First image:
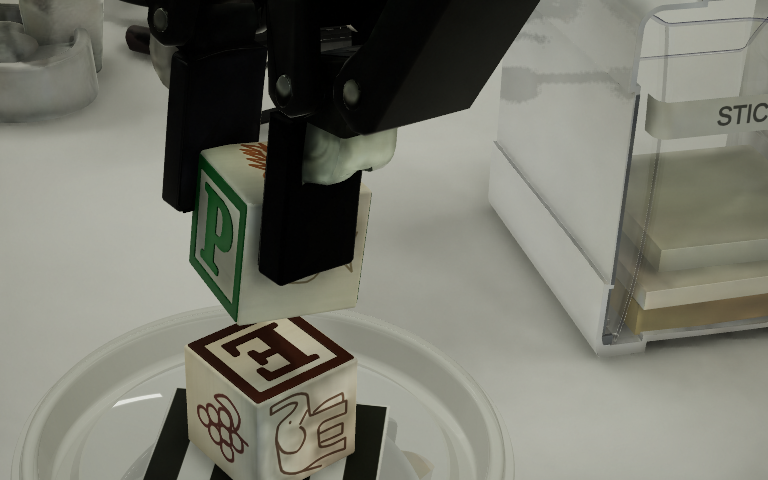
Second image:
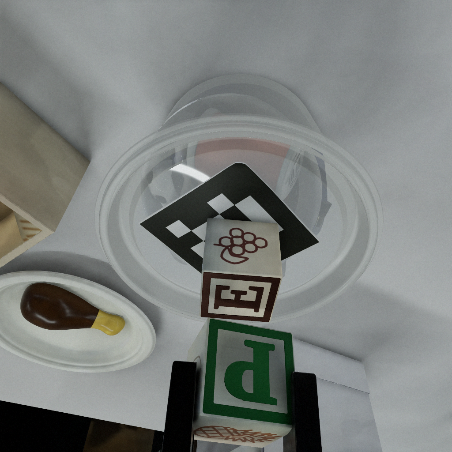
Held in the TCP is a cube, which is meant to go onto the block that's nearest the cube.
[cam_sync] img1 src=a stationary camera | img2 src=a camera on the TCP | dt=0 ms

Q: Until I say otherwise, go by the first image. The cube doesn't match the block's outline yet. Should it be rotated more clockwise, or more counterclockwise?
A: It should be rotated more counterclockwise.
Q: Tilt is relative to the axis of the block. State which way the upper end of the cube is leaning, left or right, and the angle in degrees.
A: Right, 5 degrees
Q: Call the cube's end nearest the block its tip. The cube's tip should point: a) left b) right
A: b
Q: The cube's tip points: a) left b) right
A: a
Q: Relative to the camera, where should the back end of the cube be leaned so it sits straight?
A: Toward the camera
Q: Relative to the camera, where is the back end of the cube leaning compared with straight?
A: Away from the camera
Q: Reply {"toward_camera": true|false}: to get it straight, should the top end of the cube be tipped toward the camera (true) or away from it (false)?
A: {"toward_camera": true}
